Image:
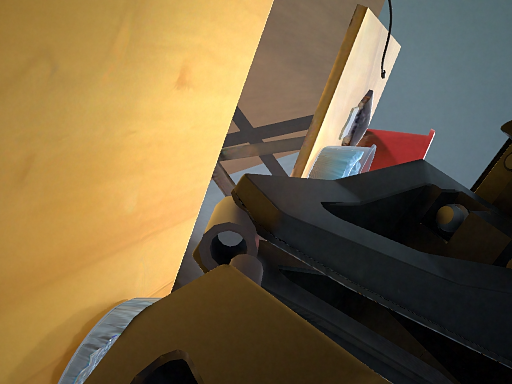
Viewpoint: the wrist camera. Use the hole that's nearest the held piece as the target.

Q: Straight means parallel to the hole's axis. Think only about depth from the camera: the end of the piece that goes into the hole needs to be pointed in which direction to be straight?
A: Away from the camera

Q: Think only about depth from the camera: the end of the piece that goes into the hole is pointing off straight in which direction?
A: Toward the camera

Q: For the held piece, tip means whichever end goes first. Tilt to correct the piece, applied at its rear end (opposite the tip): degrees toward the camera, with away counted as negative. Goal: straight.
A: 20°

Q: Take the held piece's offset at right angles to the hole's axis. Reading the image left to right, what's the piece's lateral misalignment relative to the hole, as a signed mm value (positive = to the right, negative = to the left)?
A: +2.9 mm
